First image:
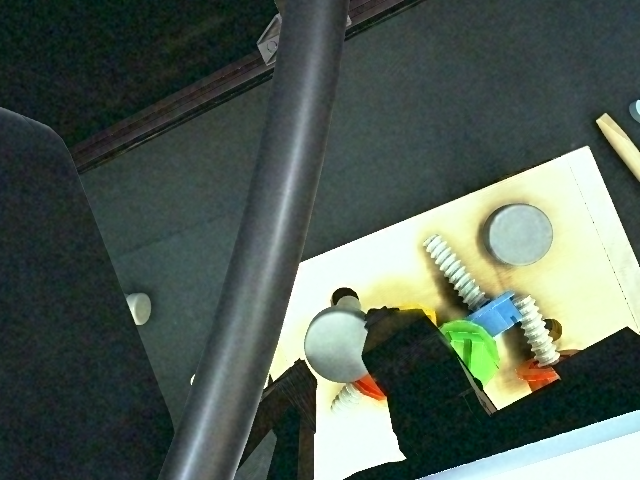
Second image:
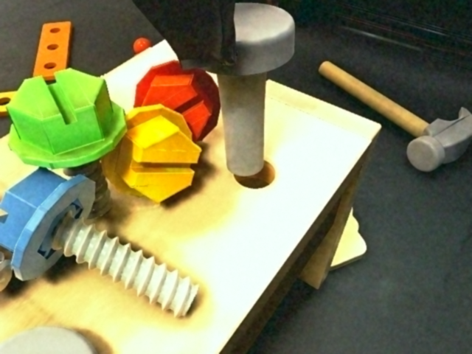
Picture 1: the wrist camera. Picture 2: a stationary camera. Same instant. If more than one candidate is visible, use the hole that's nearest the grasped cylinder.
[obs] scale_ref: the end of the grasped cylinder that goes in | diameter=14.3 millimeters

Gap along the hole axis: 3.4 mm
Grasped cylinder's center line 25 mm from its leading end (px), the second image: [242, 107]
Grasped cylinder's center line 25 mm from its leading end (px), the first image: [345, 323]
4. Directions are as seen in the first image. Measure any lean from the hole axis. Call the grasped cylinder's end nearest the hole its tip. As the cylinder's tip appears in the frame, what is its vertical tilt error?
Tip tilted up
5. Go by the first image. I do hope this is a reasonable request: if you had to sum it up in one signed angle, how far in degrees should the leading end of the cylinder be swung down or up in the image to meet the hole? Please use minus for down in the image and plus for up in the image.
-7°
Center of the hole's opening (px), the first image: [344, 301]
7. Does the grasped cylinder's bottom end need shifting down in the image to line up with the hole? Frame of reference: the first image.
No
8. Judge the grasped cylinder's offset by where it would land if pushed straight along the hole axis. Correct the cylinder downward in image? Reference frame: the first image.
No
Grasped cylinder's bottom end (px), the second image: [245, 164]
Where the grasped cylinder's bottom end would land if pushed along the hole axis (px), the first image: [349, 306]
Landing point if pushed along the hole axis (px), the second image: [244, 171]
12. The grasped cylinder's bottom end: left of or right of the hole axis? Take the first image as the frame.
Right
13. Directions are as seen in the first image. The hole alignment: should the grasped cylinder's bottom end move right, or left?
Left
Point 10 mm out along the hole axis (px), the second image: [255, 154]
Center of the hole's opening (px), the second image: [254, 172]
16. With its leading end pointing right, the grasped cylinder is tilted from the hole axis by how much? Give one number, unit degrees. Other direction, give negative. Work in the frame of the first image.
1
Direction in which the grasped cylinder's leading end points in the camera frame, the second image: [0.04, 0.76, 0.65]
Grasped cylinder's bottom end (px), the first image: [349, 307]
